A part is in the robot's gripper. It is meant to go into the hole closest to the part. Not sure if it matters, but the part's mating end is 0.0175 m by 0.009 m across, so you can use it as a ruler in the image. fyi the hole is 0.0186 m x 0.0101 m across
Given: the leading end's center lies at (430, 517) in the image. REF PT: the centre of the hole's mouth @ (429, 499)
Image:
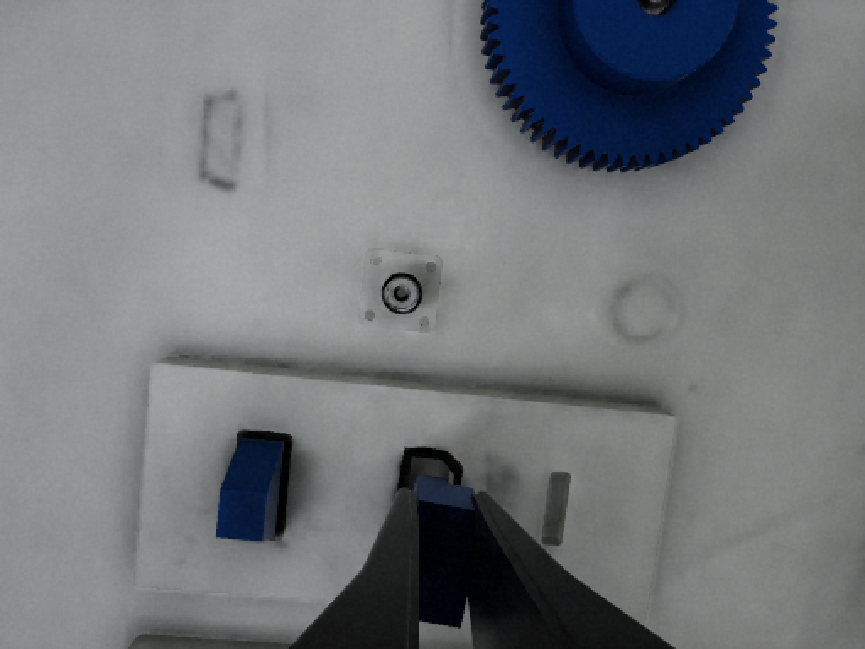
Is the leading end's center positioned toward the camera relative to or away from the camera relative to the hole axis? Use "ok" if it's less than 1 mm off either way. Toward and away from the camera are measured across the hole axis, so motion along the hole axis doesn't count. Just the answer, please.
Away
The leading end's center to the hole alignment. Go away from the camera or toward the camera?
Toward
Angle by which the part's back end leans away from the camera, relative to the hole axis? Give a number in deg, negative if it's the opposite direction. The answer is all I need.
-4
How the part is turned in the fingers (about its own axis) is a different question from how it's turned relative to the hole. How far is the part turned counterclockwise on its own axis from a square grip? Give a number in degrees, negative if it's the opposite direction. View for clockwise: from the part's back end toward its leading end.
-8
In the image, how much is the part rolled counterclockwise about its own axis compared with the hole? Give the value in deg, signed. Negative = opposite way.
-5
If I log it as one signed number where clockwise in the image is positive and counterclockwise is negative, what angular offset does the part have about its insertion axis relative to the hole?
5°
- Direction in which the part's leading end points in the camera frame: [-0.07, -0.02, 1.00]
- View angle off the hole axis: 21°
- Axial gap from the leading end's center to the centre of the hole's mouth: 5 mm
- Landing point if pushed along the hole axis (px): (429, 507)
